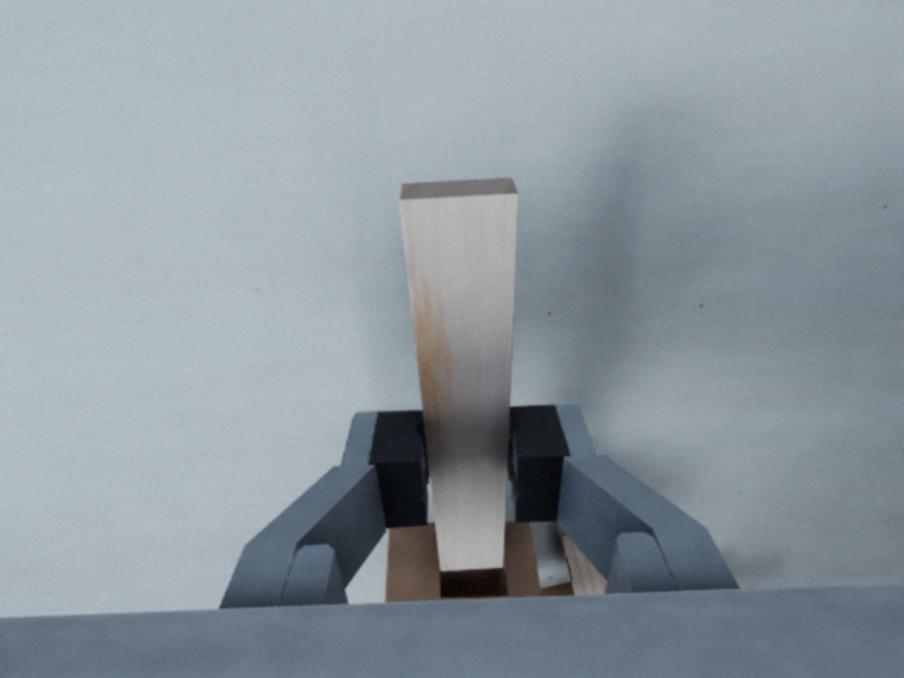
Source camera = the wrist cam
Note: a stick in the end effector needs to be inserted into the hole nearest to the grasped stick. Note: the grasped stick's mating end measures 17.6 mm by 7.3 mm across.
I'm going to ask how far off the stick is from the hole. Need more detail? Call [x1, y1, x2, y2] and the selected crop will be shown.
[340, 410, 560, 630]
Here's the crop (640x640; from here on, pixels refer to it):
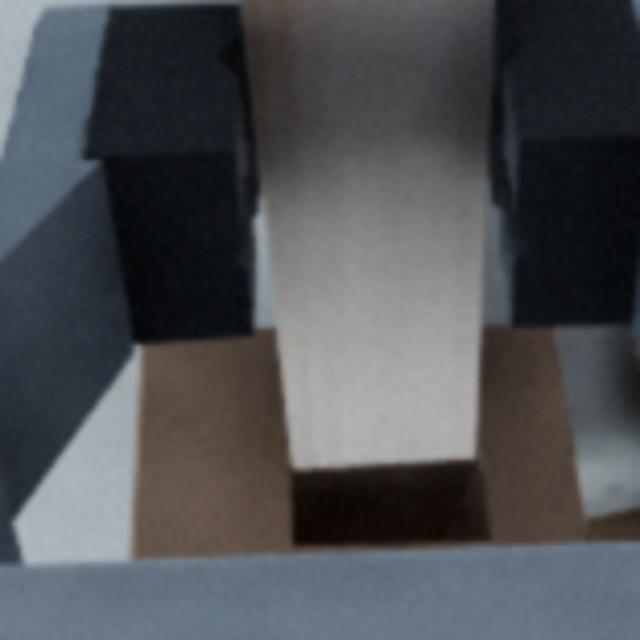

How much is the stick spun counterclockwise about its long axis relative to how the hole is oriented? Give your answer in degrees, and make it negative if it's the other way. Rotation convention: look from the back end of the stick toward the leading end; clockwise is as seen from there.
0

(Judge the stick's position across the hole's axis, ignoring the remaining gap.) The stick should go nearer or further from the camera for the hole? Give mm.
Nearer, 5.2 mm.

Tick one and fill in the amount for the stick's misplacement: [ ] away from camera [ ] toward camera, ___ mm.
Away from camera, 5.2 mm

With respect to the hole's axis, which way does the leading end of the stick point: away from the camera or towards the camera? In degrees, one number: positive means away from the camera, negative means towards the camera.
-7

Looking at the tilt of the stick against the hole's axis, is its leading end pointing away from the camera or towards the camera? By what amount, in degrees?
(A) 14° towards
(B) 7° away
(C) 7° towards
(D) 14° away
C

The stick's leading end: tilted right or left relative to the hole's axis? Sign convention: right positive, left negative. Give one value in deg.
8

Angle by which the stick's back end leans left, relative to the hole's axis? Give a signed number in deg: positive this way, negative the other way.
8

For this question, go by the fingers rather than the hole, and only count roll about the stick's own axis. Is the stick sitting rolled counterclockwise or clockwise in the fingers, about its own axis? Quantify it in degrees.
counterclockwise, 1°

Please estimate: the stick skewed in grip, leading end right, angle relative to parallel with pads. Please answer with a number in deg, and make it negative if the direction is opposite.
0

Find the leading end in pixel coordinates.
[381, 428]

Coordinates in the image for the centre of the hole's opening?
[389, 496]

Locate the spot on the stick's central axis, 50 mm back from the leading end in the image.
[371, 83]

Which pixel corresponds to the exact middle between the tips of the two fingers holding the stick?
[368, 49]

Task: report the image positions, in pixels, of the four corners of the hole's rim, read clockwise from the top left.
[289, 452], [480, 449], [491, 541], [292, 546]

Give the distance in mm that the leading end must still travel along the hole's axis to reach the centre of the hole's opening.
1.6 mm

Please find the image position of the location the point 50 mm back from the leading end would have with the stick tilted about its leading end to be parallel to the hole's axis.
[449, 170]

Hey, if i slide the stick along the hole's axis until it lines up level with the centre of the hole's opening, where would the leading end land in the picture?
[380, 434]

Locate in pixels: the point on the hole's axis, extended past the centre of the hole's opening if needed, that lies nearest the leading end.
[390, 490]
